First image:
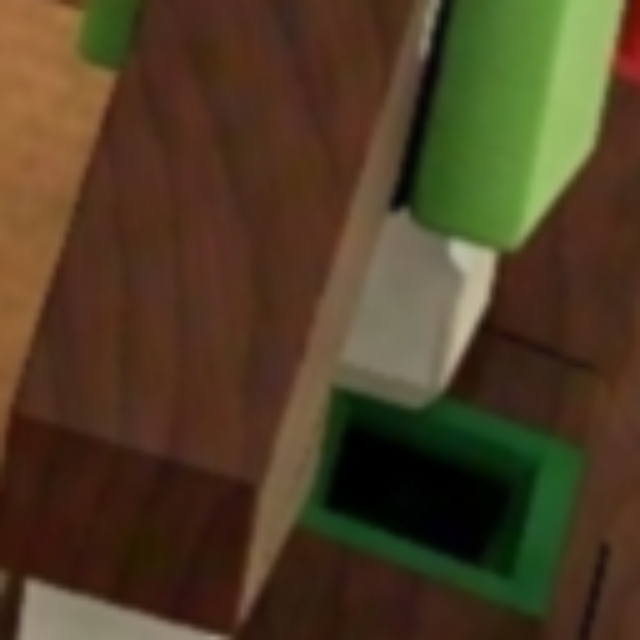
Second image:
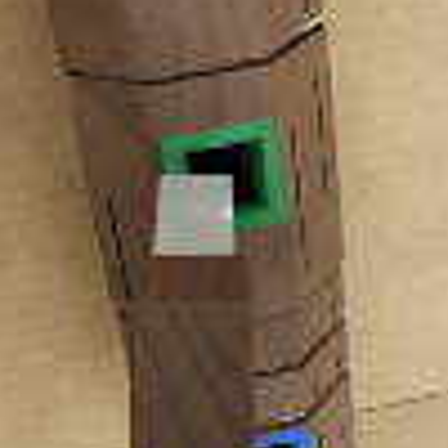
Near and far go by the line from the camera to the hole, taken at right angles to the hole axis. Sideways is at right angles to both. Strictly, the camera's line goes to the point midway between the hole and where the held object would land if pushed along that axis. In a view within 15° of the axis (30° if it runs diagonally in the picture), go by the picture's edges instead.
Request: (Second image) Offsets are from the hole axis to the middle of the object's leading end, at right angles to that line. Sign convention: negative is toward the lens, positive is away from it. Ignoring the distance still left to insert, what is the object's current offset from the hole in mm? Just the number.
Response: -2.9
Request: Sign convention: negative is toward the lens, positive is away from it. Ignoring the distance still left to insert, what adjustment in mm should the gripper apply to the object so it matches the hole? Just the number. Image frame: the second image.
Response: 2.9
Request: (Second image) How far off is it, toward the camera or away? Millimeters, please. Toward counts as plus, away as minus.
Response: +2.9 mm
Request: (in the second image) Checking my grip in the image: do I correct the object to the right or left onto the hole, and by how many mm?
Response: Right, 5.8 mm
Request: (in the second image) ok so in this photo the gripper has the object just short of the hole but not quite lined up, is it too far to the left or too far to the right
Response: too far to the left
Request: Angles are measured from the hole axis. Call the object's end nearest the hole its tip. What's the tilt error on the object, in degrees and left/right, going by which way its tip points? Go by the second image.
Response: 10.4° right
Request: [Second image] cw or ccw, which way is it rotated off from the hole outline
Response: cw
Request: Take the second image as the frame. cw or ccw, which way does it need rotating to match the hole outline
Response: ccw
